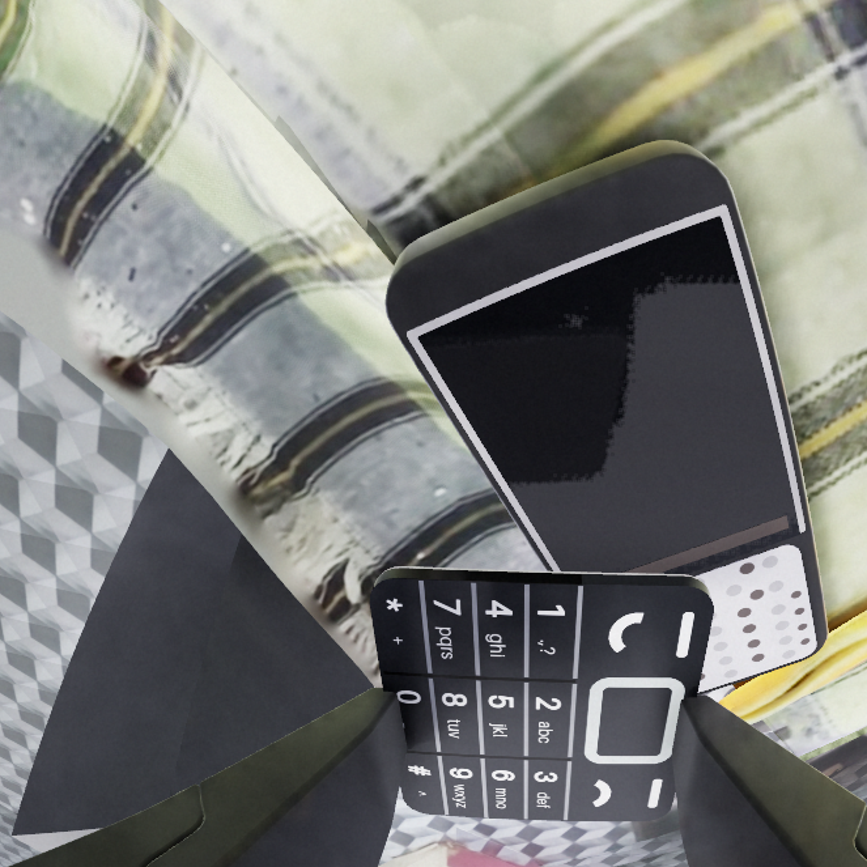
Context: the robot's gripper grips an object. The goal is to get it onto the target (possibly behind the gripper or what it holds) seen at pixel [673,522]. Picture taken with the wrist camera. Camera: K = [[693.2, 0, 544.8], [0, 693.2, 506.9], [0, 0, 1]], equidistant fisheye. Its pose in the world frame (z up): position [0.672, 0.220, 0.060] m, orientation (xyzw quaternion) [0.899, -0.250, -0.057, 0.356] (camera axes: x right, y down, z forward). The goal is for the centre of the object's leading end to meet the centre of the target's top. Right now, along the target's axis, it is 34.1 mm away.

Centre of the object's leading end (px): (539, 708)
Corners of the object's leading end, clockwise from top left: (370, 564), (714, 574), (666, 807), (408, 799)
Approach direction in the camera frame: [-0.07, -0.67, 0.74]
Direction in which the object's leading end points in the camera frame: [0.02, -0.47, 0.88]
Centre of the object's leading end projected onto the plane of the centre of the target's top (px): (525, 536)
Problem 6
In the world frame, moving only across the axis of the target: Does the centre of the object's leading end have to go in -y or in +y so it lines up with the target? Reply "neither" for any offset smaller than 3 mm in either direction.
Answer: -y
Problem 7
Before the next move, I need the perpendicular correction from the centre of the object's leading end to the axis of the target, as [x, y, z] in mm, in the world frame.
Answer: [23.1, -11.3, 0.0]
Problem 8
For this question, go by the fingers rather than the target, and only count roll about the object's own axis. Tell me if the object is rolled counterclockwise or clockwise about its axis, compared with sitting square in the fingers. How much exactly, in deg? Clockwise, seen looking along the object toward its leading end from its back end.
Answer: Clockwise, 1°
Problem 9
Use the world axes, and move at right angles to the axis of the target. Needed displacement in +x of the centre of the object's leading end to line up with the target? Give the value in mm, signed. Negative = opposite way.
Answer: 23.1
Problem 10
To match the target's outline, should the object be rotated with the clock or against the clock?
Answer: against
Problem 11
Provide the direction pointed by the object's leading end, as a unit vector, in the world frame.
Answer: [-0.04, -0.26, -0.97]
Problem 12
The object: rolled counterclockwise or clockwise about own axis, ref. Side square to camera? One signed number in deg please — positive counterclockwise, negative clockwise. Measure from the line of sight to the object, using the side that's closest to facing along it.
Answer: 1
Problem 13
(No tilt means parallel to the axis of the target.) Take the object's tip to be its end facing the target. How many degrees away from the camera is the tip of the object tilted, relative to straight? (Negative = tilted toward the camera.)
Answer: 15°
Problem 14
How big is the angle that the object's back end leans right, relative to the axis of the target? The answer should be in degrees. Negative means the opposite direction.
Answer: -3
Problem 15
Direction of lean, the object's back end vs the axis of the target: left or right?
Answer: Left
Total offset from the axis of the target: 25.7 mm
